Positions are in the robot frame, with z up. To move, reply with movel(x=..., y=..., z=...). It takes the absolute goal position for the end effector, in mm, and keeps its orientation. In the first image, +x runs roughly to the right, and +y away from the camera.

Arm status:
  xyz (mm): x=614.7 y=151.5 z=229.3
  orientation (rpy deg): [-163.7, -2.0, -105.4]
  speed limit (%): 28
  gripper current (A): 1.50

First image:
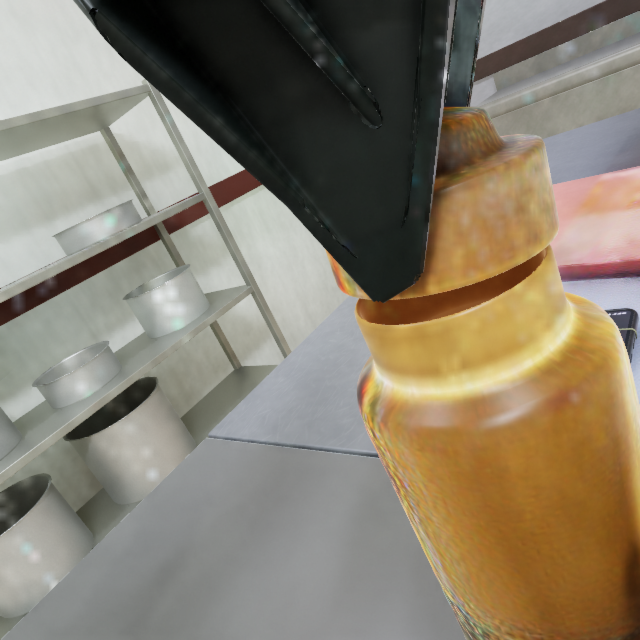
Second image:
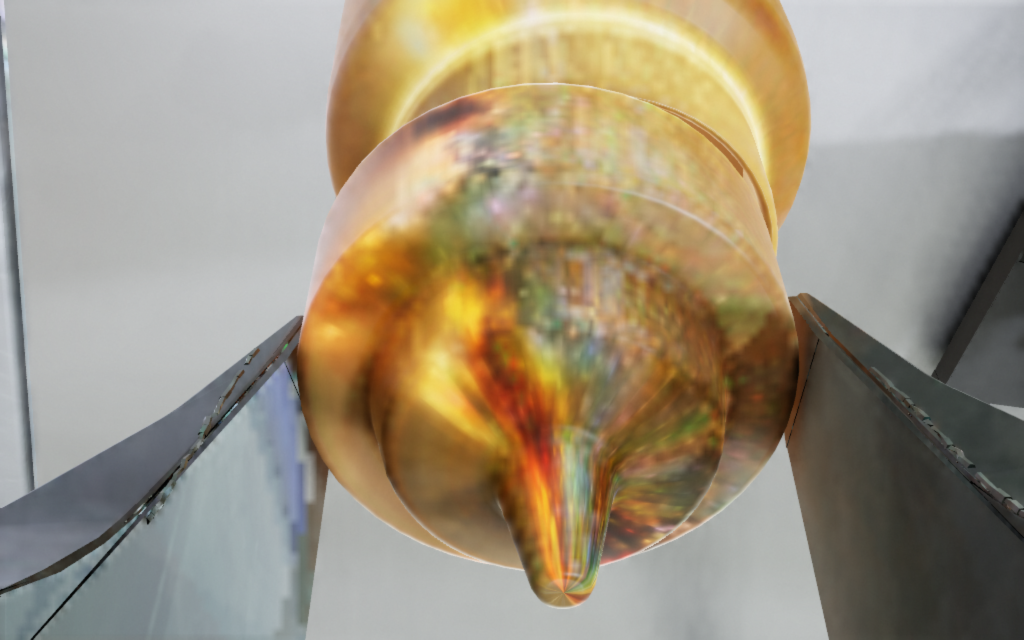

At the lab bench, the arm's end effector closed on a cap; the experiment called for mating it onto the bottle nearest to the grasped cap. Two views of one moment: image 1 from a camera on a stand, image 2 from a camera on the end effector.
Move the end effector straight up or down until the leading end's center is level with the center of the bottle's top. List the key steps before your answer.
Now at x=614.7 y=151.5 z=229.3
Move by x=0.0 y=0.0 z=-4.8
x: 614.7 + 0.0 = 614.7
y: 151.5 + 0.0 = 151.5
z: 229.3 - 4.8 = 224.5
=> movel(x=614.7, y=151.5, z=224.5)

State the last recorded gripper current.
1.50 A

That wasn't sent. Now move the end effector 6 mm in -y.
movel(x=614.7, y=145.5, z=229.3)
